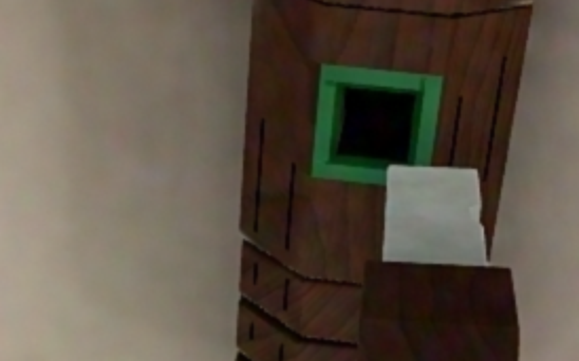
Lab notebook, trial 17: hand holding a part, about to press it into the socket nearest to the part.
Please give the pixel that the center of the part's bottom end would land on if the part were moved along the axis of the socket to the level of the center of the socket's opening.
(430, 104)
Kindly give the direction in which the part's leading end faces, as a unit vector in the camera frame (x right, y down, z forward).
[0.11, -0.51, 0.85]
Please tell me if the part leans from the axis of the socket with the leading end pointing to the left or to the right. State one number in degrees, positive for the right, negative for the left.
-1
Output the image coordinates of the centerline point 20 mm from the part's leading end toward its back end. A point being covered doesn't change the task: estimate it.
(430, 267)
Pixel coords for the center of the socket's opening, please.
(375, 128)
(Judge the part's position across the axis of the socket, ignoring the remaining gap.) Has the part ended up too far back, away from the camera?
No
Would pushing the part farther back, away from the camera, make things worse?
No
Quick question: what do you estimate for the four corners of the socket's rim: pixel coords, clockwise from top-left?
(338, 85), (420, 93), (410, 170), (331, 161)
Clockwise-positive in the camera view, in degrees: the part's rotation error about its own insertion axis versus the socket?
-4°
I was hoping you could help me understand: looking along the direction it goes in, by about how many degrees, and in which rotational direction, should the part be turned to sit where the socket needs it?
4° clockwise
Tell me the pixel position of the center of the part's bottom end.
(429, 194)
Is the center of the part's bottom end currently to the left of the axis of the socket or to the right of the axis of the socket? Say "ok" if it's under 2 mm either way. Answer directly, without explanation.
right
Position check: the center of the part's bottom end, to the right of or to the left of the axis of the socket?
right
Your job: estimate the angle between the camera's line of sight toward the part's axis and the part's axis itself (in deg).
27
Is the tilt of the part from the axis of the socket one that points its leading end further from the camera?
no
